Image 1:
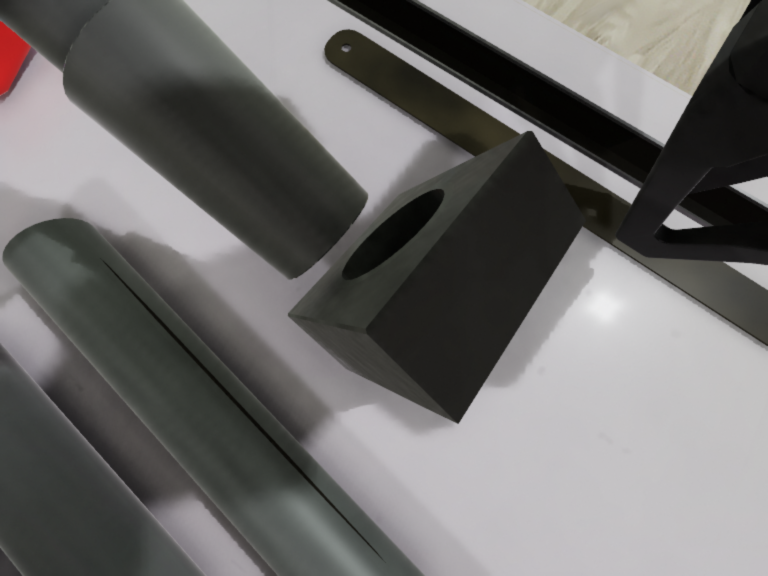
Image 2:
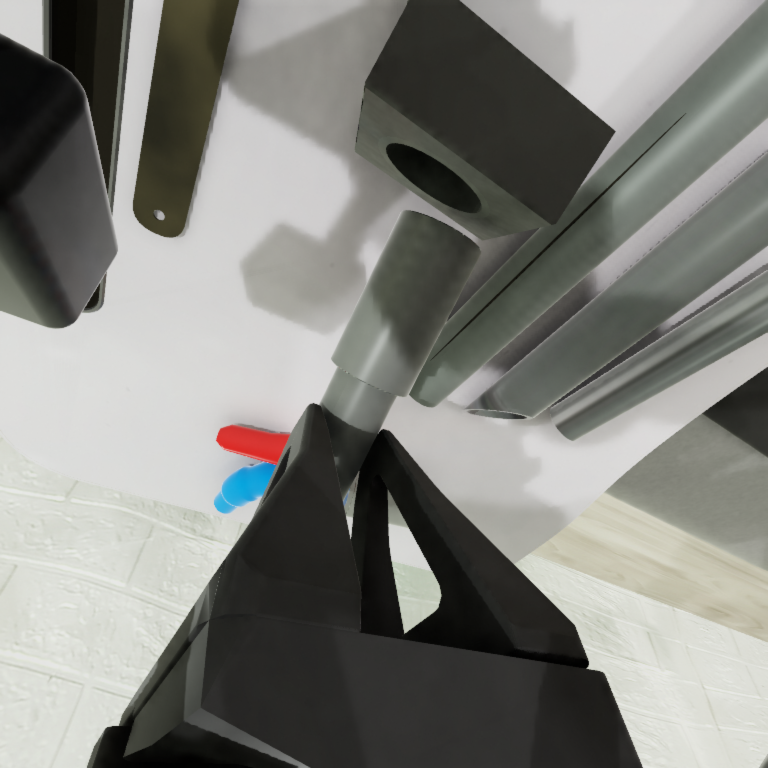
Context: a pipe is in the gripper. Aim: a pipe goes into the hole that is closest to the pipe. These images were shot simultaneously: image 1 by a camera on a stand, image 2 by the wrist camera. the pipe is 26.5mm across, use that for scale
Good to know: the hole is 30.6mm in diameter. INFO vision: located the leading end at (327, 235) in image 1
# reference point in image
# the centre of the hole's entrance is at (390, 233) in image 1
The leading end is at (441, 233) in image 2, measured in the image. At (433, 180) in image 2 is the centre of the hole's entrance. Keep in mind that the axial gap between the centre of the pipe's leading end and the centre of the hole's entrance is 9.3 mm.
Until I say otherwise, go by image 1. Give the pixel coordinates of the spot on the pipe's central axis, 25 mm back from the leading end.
(235, 151)
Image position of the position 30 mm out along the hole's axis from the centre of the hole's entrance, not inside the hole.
(297, 125)
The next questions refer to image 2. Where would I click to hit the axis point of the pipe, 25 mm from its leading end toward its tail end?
(402, 310)
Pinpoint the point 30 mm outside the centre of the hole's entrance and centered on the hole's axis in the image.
(377, 276)
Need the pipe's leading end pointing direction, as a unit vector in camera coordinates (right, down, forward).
[0.45, -0.88, -0.15]
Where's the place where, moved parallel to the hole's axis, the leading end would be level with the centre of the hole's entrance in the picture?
(458, 204)
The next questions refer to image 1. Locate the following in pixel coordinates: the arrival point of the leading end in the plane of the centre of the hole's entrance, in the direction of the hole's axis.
(354, 265)
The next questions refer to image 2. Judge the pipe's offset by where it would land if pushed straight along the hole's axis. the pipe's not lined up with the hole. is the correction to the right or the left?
to the left
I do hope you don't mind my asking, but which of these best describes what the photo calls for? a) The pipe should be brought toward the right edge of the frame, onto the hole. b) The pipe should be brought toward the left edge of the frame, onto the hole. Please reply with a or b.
b
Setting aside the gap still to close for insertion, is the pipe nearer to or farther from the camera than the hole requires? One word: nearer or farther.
farther
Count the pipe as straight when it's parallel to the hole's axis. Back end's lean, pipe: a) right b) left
a
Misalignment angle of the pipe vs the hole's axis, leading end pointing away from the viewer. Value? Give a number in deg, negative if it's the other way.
1
